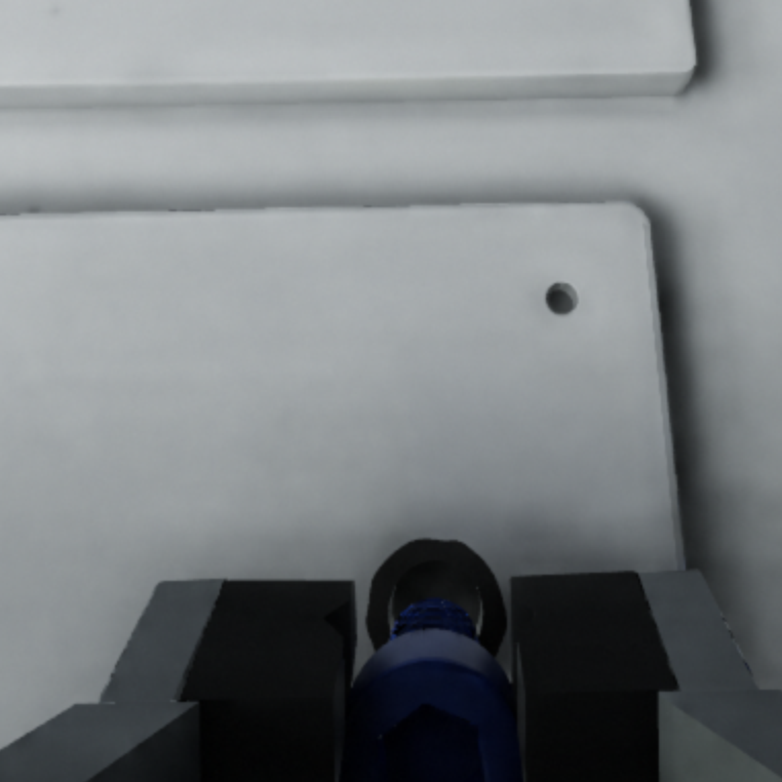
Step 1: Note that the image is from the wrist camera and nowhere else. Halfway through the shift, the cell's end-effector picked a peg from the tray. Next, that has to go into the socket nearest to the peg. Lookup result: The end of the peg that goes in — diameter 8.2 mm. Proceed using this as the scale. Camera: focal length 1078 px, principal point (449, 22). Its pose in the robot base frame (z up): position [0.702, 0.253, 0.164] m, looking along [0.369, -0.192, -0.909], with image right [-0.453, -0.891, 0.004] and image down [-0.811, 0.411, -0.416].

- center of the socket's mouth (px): (435, 613)
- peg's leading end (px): (433, 645)
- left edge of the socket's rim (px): (387, 613)
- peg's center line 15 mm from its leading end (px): (432, 700)
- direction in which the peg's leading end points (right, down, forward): [-0.01, 0.27, 0.96]
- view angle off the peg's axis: 14°
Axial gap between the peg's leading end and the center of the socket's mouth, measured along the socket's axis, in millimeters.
Unclear from nearly end-on: roughly 0 to 10 mm. A look from the side would help.
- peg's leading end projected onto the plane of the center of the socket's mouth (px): (433, 643)
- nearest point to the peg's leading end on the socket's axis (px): (435, 615)
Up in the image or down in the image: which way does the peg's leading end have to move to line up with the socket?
up
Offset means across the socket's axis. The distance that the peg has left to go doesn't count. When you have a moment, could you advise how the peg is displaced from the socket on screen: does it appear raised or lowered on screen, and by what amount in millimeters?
Lowered, 2.5 mm
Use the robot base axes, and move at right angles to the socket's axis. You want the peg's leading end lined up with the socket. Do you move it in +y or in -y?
-y
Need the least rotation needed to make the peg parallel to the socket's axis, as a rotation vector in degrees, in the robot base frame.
[4, 8, 0]
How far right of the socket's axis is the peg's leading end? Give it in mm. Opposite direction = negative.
-0.1
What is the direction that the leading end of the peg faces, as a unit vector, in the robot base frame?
[0.14, -0.07, -0.99]
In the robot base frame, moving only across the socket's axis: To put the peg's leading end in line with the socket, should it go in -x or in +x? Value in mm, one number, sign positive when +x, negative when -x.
+2.2
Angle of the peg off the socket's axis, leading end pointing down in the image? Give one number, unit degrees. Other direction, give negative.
-9
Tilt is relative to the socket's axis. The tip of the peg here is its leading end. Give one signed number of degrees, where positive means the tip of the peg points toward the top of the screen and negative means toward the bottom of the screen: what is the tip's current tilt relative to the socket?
9
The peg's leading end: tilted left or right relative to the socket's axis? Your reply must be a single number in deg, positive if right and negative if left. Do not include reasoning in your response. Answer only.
0
